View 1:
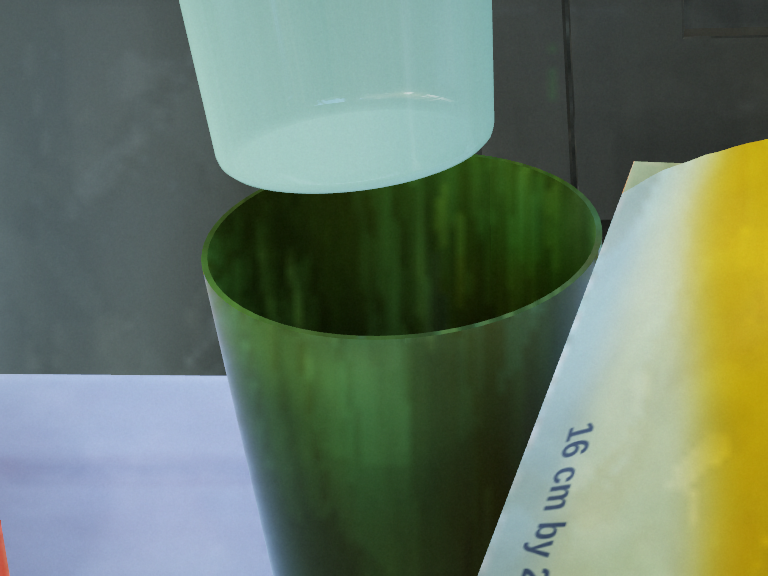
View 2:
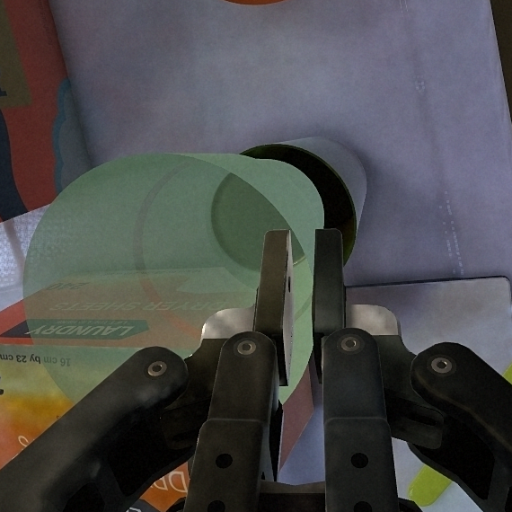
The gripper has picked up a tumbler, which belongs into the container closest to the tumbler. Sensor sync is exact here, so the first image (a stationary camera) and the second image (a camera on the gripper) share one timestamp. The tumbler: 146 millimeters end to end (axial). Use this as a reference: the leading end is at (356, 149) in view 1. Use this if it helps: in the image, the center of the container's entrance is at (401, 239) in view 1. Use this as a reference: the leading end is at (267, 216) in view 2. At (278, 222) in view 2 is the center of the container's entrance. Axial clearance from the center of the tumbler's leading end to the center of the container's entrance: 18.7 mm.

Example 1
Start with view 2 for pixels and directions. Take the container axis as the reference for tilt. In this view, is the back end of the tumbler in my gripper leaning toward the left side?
No
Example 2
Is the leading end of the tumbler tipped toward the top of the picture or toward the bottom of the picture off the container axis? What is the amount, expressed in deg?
down, 4°
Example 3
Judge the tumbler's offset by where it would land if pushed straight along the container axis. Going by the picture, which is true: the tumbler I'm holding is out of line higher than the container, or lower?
higher
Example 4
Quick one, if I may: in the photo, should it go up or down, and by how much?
Down, 7.6 mm
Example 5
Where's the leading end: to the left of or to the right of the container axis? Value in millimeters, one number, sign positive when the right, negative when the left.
-0.4
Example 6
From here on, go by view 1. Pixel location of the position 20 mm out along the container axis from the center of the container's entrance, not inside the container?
(393, 146)
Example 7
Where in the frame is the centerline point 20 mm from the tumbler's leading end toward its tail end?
(343, 48)
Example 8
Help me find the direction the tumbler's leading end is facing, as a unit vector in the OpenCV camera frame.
[0.11, 0.92, 0.37]
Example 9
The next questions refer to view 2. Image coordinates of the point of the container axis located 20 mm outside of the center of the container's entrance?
(267, 232)
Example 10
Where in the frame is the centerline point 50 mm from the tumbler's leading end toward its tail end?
(244, 236)
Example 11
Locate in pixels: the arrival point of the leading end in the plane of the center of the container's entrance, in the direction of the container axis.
(278, 207)
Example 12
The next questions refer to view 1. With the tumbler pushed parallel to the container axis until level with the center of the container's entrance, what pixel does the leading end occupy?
(364, 236)
